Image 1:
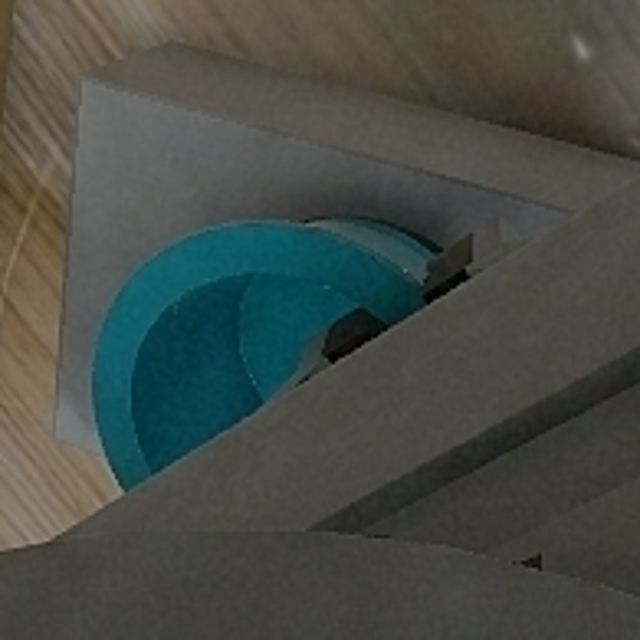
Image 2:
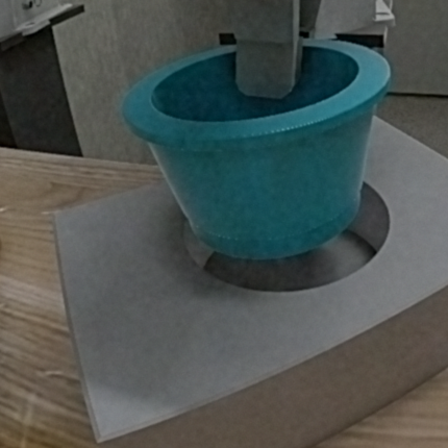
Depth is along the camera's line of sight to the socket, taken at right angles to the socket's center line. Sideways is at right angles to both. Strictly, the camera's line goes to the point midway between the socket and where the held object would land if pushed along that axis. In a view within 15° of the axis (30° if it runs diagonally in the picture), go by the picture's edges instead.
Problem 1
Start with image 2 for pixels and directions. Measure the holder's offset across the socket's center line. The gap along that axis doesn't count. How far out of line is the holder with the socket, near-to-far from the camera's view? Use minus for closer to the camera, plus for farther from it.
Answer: +4.2 mm
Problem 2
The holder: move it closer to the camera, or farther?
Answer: Closer
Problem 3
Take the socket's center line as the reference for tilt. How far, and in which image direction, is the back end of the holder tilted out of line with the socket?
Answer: 3.1° to the left
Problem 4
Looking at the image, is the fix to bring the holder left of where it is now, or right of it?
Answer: The fix is to bring it right.
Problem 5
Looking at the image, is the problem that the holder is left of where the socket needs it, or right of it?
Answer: It's left of it.
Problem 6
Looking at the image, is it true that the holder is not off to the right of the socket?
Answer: Yes
